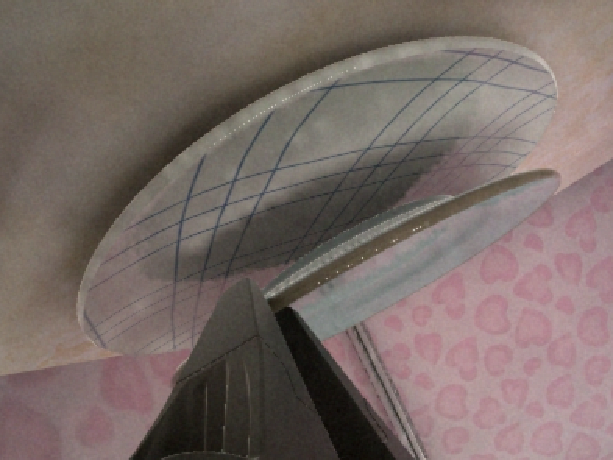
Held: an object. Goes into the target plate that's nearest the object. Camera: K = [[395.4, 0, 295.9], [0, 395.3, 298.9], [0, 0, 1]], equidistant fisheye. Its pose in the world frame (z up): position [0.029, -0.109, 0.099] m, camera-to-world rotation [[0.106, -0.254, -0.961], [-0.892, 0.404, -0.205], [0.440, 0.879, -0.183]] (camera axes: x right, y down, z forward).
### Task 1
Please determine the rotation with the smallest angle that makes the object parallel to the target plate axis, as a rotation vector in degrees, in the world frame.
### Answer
[0, 0, 0]
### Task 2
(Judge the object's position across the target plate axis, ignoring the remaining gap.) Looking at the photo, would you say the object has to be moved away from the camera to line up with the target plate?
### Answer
No
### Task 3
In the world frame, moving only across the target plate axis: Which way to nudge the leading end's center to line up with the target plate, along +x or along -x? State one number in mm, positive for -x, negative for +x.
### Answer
-16
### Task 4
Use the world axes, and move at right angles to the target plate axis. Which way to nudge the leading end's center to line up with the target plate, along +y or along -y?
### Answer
+y
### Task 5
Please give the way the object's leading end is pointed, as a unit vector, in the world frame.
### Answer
[0.00, 0.01, -1.00]
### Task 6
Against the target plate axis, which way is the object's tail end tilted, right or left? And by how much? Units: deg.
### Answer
right, 1°
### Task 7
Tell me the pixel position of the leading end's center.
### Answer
(354,262)
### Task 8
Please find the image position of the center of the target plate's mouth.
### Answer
(342,244)
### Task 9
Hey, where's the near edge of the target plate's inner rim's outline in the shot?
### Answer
(267,118)
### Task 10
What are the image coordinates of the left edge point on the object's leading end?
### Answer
(253,319)
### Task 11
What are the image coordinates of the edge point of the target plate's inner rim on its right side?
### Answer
(536,141)
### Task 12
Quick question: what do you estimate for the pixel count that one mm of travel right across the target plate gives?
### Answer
2.0
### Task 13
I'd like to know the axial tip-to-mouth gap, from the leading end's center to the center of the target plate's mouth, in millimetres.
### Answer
8 mm
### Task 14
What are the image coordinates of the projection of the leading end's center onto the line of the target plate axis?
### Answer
(349,257)
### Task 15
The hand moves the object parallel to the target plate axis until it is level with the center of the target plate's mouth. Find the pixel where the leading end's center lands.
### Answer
(347,250)
